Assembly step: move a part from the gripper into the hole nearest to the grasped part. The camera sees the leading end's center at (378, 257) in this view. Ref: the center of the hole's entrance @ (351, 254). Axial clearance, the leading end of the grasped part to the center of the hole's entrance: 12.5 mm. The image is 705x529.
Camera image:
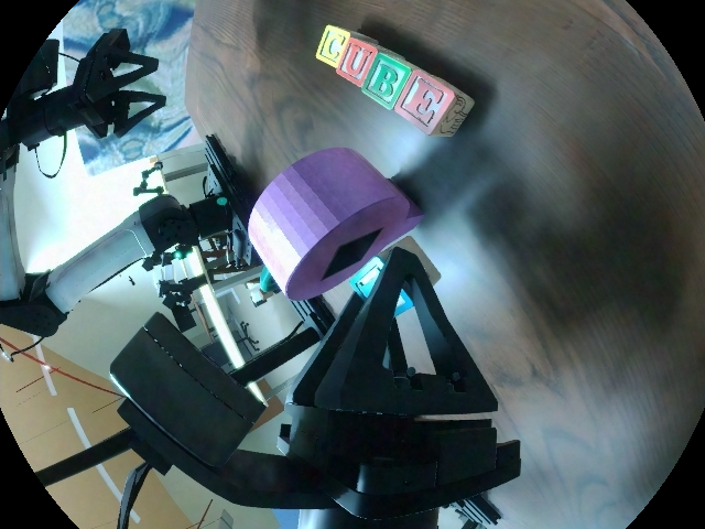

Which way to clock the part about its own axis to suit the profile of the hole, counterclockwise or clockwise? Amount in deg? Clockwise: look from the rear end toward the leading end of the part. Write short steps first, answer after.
Across its leading end, its midline runs from (365, 269) to (394, 243)
Matched to the hole, that would run from (365, 269) to (393, 243)
So it's rolled about 2° clockwise
So: 2° counterclockwise

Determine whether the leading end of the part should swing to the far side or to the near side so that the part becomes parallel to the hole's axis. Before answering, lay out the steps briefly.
If it were straight, the part would be seen about 77° from end-on
It's seen about 85° from end-on
Its rear end leans 85 - 77 = 8° to the far side, so its leading end points to the near side
So: Far side

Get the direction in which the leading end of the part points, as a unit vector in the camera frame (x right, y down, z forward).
[-0.60, -0.79, 0.13]

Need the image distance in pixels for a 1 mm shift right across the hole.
1.8

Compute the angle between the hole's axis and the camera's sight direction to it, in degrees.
73

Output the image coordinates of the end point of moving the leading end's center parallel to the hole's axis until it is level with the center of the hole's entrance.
(364, 240)
